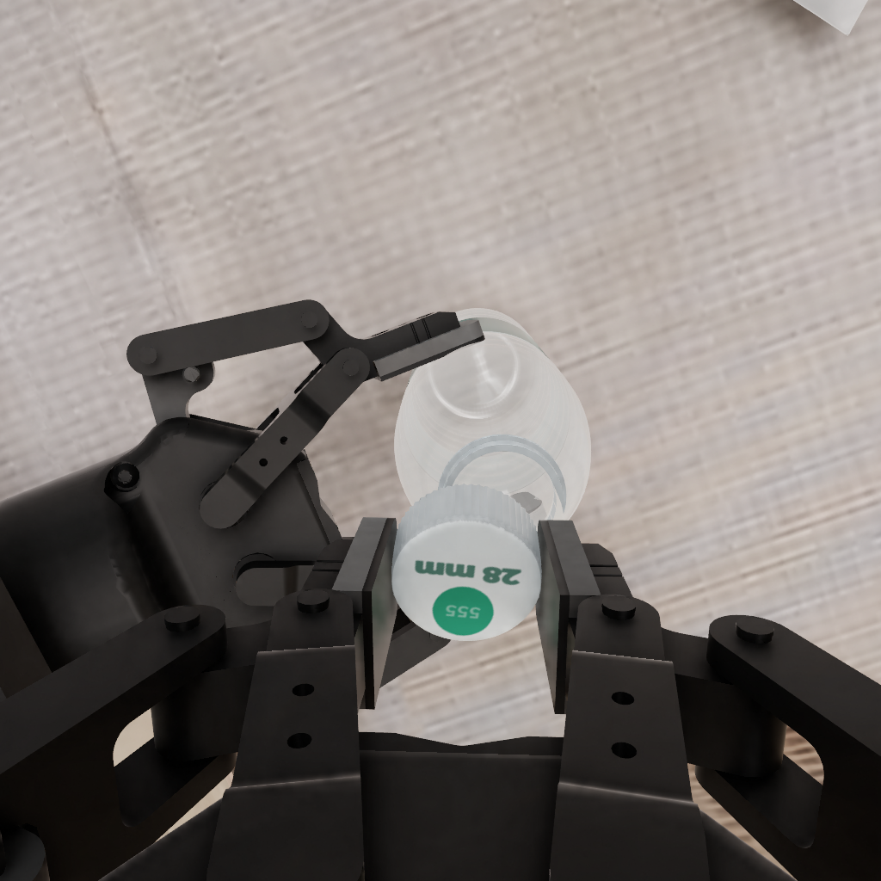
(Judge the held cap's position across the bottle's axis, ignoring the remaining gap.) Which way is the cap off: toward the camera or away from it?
Away from the camera, 1 mm.
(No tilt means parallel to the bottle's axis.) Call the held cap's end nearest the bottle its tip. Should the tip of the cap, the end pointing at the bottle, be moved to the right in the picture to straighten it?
No
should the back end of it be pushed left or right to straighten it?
right
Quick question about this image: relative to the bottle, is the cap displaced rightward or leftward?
It's displaced leftward.
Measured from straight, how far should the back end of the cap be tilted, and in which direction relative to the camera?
12°, toward the camera
